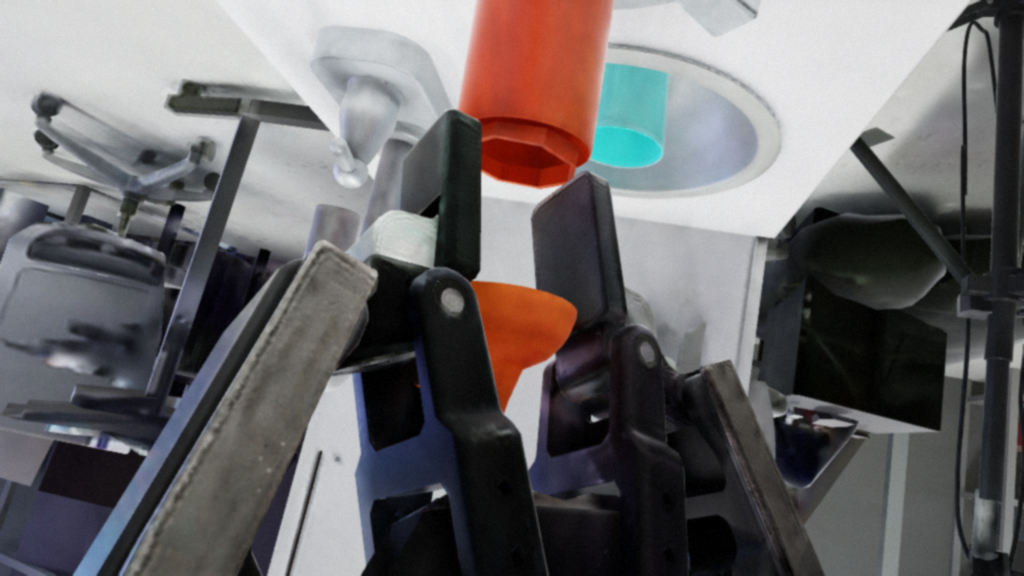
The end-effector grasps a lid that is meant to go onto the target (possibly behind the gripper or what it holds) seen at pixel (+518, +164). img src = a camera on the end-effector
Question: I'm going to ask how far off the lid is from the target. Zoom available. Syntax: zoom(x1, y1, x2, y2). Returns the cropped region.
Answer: zoom(310, 0, 710, 400)
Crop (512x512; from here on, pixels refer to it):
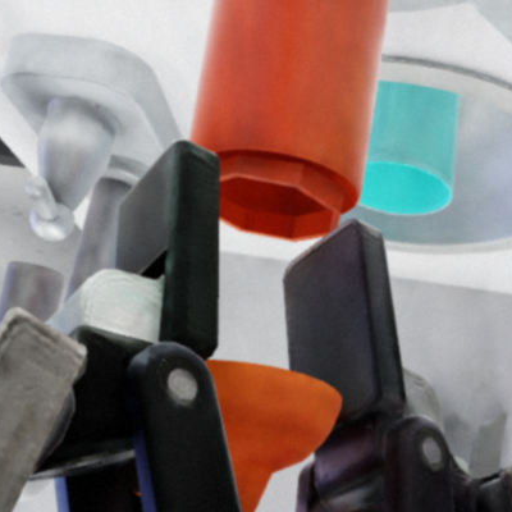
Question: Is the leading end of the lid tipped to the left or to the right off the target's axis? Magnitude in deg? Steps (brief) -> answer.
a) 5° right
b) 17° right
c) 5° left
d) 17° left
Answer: Leading end at (235, 389)
10 mm back along its center line: (228, 448)
If it were straight, that would be at (222, 448)
The difference has a component of 5.5 px to the right
At about 6.15 px/mm, that's 5.5 / 6.15 = 0.9 mm
Its rear end leans asin(0.9 / 10) = 5° that way, so its leading end points to the left
Answer: c
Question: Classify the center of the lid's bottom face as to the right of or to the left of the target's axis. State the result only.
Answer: right
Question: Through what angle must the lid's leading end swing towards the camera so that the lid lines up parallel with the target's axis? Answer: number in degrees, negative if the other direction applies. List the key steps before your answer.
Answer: If it were straight, the lid would be seen about 80° from end-on
It's seen about 74° from end-on
Its rear end leans 80 - 74 = 6° nearer to the camera, so its leading end points further from the camera
Answer: 6
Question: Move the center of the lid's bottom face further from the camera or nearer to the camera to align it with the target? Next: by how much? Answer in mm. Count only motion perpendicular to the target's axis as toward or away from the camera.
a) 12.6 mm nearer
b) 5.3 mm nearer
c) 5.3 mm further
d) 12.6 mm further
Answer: d
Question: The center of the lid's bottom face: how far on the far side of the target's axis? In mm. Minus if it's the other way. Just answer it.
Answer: -12.6
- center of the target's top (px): (267, 210)
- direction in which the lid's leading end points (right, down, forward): [0.11, -0.95, 0.31]
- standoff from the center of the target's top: 37.3 mm
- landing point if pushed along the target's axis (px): (280, 184)
